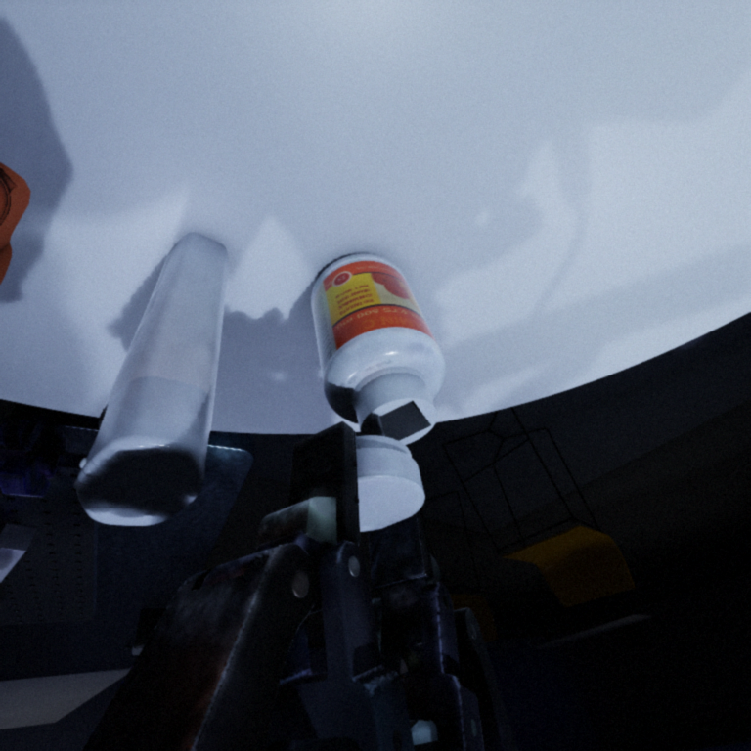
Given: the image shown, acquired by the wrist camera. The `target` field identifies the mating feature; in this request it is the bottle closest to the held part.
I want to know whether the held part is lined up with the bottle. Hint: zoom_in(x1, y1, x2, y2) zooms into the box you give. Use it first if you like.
zoom_in(210, 310, 470, 570)
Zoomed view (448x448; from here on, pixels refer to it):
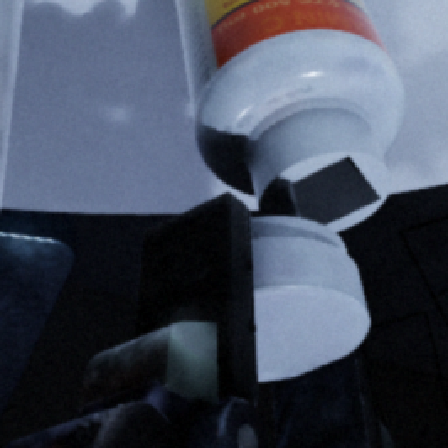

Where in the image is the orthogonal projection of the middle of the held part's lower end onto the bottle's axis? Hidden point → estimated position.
[342, 251]

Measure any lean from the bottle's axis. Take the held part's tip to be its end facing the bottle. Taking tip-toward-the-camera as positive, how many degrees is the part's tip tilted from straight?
-2 degrees

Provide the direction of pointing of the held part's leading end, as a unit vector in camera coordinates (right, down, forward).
[-0.13, -0.70, 0.71]

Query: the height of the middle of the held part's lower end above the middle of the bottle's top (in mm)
14.9

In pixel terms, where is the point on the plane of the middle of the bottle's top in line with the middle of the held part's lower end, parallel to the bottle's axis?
[251, 211]

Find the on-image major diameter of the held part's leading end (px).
170

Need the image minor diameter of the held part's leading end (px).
91

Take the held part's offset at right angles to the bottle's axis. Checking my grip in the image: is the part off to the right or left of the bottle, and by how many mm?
Left, 17.6 mm

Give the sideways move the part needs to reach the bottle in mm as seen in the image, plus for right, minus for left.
+17.6 mm

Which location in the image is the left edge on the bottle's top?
[259, 215]

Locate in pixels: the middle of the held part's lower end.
[263, 267]

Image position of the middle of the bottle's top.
[326, 197]

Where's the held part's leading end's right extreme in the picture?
[346, 250]

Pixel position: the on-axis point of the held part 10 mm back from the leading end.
[268, 310]
